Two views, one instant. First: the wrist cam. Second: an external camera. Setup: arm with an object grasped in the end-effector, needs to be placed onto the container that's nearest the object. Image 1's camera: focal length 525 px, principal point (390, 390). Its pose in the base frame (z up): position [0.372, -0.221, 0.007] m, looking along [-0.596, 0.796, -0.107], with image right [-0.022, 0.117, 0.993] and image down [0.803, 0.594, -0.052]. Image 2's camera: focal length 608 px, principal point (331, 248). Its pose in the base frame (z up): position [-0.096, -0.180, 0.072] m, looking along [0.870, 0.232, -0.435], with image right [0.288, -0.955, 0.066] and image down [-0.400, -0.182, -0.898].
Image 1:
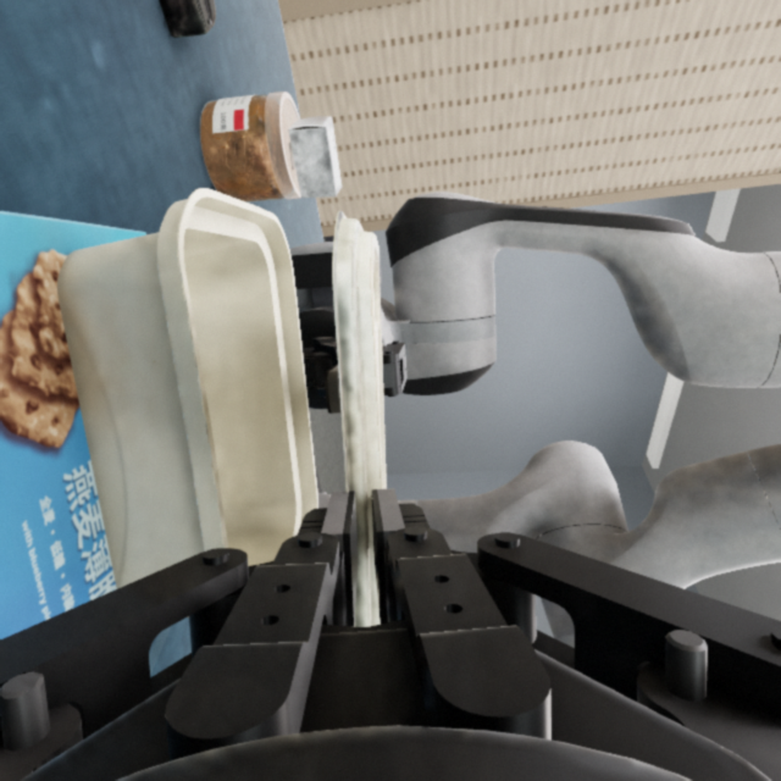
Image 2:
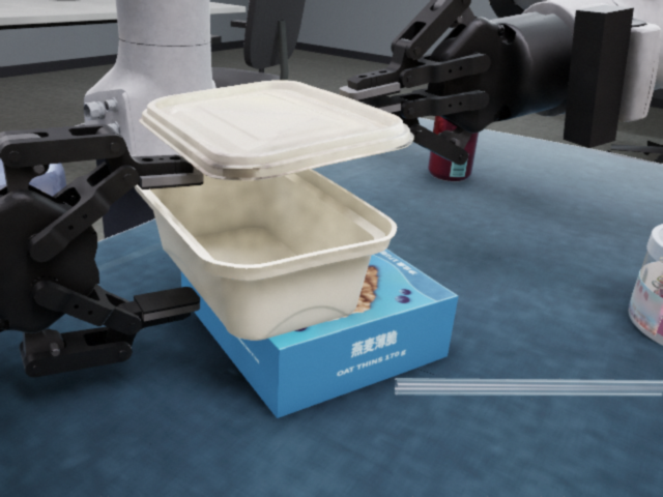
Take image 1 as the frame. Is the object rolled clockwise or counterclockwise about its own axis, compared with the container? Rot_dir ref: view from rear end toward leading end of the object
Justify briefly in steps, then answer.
Across its leading end, its midline runs from (346, 226) to (364, 661)
Matched to the container, that would run from (346, 225) to (364, 657)
So it's rolled about 2° clockwise
=> Clockwise

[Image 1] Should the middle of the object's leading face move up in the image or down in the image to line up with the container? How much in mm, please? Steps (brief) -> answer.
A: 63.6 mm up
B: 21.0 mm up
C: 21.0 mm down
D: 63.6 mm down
Leading end at (356, 460), container at (271, 414)
Gap along the axis ≈ 38.9 mm
Pushed straight on, it lands at (264, 464)
Its miss has a component of 49.0 px down in the image
Scale that way ≈ 2.33 px/mm
Offset = 49.0 / 2.33 = 21.0 mm
=> B

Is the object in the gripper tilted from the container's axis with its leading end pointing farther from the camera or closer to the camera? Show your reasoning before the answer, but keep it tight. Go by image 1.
If it were straight, the object would be seen about 80° from end-on
It's seen about 86° from end-on
Its rear end leans 86 - 80 = 6° farther from the camera, so its leading end points closer to the camera
=> Closer

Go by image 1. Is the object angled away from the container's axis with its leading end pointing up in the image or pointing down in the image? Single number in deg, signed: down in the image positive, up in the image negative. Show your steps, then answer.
Leading end at (356, 460)
10 mm back along its center line: (380, 460)
If it were straight, that would be at (380, 459)
The difference has a component of 0.4 px down in the image
At about 2.46 px/mm, that's 0.4 / 2.46 = 0.2 mm
Its rear end leans asin(0.2 / 10) = 1° that way, so its leading end points up in the image
=> -1

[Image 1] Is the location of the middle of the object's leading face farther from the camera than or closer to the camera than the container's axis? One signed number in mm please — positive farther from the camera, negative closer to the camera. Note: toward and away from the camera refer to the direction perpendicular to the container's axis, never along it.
-10.6

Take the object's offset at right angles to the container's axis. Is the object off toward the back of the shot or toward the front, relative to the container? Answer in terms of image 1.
Toward the front
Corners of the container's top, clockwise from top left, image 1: (167, 171), (289, 218), (322, 534), (246, 699)
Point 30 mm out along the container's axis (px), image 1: (338, 411)
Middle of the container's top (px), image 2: (254, 196)
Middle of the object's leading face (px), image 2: (266, 127)
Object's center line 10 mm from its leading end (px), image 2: (265, 112)
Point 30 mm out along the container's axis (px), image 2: (255, 150)
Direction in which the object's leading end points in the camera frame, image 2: [0.04, 0.89, 0.45]
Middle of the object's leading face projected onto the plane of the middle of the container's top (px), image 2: (265, 184)
